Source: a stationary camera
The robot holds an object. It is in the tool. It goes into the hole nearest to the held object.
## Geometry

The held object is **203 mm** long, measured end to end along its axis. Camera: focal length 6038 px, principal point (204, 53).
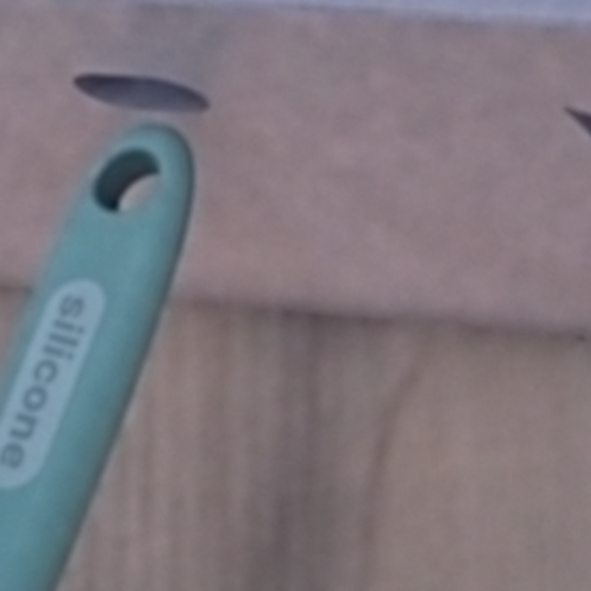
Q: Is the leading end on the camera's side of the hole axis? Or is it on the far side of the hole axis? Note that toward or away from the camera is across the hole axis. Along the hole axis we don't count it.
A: Far side
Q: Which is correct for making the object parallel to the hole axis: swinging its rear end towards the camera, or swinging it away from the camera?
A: Away
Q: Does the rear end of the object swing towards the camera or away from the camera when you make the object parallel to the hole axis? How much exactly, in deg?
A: Away, 4 deg
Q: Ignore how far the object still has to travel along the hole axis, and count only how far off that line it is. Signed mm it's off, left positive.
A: -3.2 mm
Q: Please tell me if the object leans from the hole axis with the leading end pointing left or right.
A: Right
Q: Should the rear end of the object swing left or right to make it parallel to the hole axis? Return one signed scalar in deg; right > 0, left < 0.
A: 4
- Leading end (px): (163, 127)
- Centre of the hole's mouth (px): (141, 93)
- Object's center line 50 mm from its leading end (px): (4, 554)
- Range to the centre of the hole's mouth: 63.1 cm
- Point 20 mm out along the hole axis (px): (89, 269)
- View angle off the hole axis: 71 deg
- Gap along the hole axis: 2.6 mm
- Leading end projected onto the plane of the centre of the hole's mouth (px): (169, 105)
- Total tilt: 6 deg
